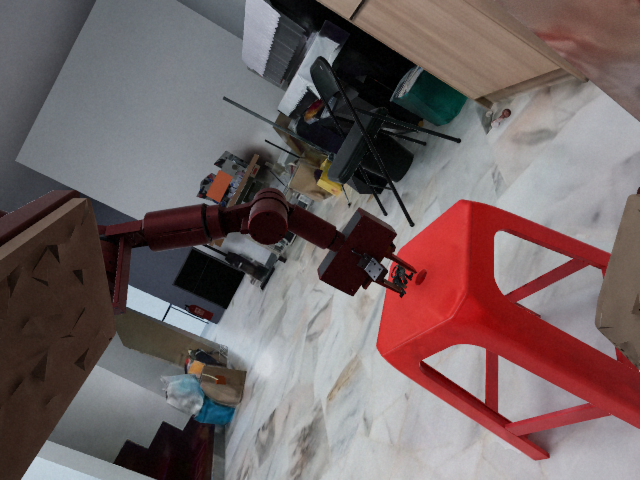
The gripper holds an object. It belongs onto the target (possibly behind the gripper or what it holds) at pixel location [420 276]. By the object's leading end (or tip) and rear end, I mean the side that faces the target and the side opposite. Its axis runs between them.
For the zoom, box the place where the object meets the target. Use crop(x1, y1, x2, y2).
crop(240, 60, 600, 420)
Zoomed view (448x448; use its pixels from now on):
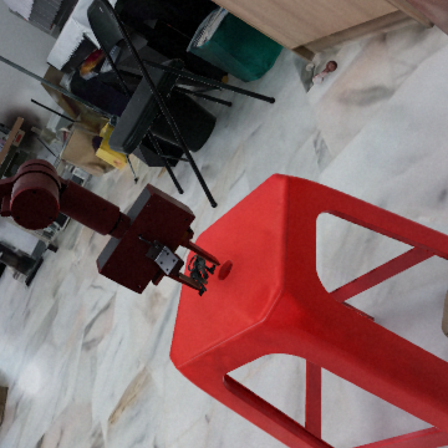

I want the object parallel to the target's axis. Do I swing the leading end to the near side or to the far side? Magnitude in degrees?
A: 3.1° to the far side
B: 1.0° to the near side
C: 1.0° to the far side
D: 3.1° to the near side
D

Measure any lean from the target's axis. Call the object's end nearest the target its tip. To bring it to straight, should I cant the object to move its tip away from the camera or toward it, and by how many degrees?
Tip toward the camera, 3.1°

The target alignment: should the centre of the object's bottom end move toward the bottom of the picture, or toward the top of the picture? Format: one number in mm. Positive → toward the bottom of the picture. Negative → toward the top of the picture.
-17.0

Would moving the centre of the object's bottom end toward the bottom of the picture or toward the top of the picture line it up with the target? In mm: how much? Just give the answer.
Up, 17.0 mm

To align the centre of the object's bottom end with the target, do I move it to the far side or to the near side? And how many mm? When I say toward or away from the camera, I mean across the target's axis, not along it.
Hard to tell from this view: somewhere between 9.0 mm to the far side and 28.0 mm to the far side. I'd look again from closer, or from another side.

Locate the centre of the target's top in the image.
x=225, y=270

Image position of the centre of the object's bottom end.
x=203, y=271

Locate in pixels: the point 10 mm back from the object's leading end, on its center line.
x=198, y=268

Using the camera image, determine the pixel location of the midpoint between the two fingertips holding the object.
x=207, y=274

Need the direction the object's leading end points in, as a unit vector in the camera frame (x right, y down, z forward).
[0.84, 0.47, 0.27]

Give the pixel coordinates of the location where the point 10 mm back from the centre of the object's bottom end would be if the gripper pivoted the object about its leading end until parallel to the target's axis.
x=198, y=268

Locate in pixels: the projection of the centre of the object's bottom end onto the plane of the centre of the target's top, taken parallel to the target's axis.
x=223, y=281
